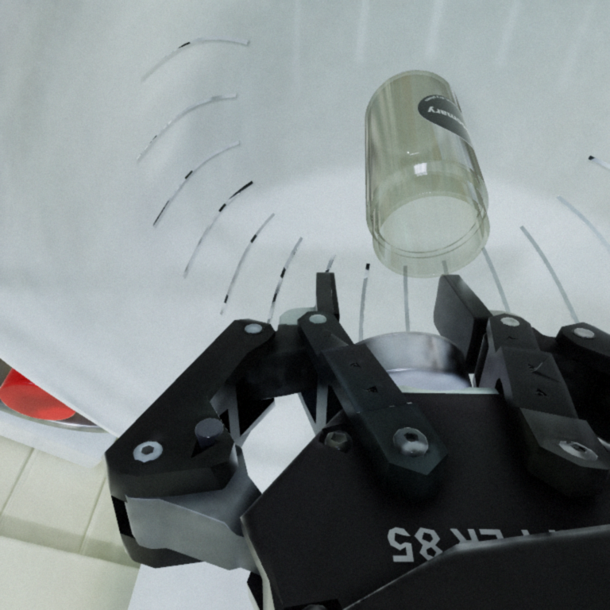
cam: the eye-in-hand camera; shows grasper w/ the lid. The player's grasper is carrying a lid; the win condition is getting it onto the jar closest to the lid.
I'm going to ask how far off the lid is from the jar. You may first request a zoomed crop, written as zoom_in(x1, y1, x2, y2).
zoom_in(260, 120, 590, 450)
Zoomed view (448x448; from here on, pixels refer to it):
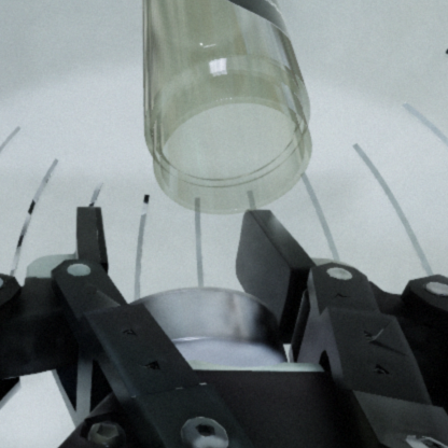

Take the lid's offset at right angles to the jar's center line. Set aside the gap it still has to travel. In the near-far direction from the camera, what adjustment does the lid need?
Move it nearer the camera.

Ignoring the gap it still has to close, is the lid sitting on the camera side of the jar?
No

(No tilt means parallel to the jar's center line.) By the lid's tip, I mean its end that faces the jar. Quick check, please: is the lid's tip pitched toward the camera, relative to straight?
Yes

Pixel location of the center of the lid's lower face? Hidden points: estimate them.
(186,335)

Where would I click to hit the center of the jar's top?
(230,162)

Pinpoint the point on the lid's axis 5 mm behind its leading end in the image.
(188,353)

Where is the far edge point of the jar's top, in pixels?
(233,215)

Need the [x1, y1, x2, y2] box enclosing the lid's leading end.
[98, 285, 277, 375]

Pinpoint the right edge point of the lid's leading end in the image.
(277,323)

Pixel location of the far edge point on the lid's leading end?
(193,374)

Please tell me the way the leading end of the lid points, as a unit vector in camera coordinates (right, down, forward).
[0.00, -0.78, 0.62]

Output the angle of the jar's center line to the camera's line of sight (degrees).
42

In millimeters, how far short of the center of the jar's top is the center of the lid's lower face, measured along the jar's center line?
33.6 mm

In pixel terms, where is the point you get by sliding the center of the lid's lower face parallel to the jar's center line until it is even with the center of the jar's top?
(179,237)
